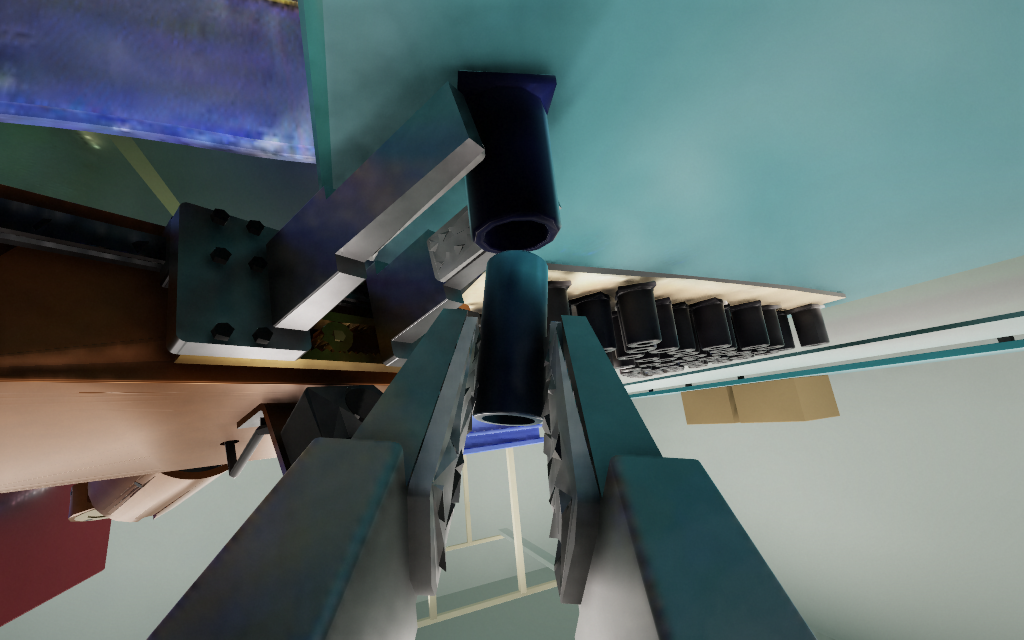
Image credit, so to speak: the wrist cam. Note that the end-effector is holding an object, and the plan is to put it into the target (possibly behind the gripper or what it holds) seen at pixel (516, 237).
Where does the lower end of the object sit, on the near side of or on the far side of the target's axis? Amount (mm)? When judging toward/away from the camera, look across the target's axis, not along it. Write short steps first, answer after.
Leading end at (517, 266), target at (516, 237)
Gap along the axis ≈ 7.0 mm
Pushed straight in, it lands at (513, 235)
Its miss has a component of 2.3 px to the near side
Scale that way ≈ 2.14 px/mm
Offset = 2.3 / 2.14 = 1.1 mm
Answer: 1.1 mm to the near side

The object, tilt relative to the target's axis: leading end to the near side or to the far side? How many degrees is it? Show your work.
If it were straight, the object would be seen about 68° from end-on
It's seen about 58° from end-on
Its back end leans 68 - 58 = 10° to the near side, so its leading end points to the far side
Answer: 10° to the far side

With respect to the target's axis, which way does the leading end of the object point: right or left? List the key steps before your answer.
Leading end at (517, 266)
30 mm back along its center line: (508, 414)
If it were straight, that would be at (534, 416)
The difference has a component of 24.0 px left
At about 5.57 px/mm, that's 24.0 / 5.57 = 4.3 mm
Its back end leans asin(4.3 / 30) = 8° that way, so its leading end points right
Answer: right

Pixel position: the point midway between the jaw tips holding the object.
(512, 354)

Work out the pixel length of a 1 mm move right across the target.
4.7

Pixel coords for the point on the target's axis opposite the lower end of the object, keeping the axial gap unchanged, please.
(519, 267)
